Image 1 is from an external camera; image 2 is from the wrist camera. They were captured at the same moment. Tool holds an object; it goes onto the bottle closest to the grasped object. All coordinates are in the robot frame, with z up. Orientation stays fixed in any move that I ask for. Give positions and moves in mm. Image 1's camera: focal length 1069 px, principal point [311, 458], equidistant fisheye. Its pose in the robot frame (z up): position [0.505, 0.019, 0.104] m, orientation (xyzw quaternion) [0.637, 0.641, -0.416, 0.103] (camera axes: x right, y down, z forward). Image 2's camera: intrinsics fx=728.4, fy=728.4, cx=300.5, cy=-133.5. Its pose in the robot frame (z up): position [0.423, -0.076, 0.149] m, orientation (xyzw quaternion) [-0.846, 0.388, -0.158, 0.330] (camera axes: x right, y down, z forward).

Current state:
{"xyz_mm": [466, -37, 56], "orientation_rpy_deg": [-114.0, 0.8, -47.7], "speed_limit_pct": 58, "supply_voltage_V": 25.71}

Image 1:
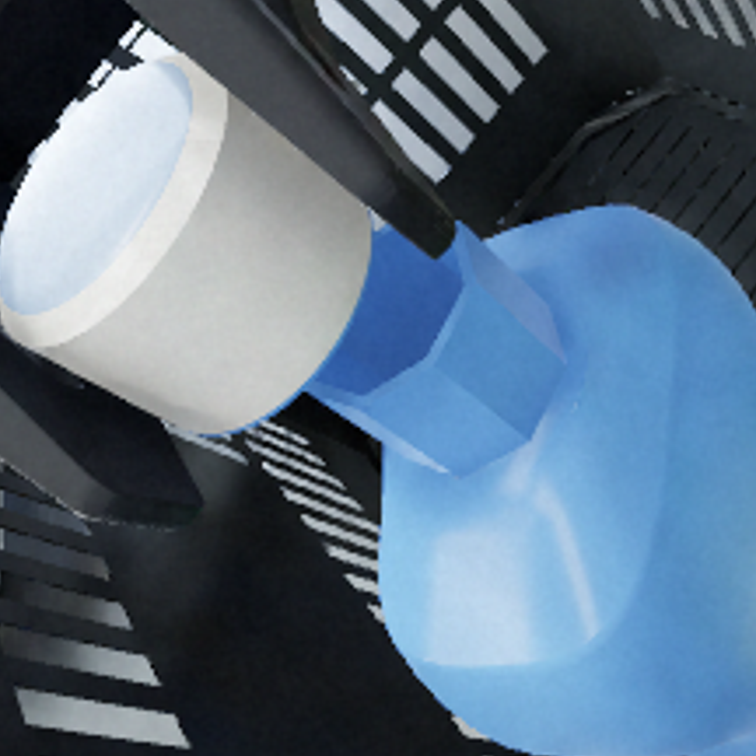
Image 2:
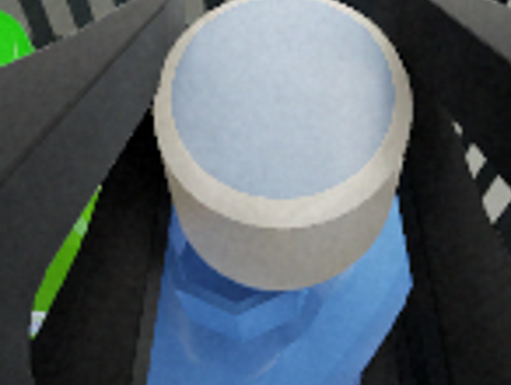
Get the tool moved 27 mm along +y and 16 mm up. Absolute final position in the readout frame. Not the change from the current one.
[466, -10, 72]
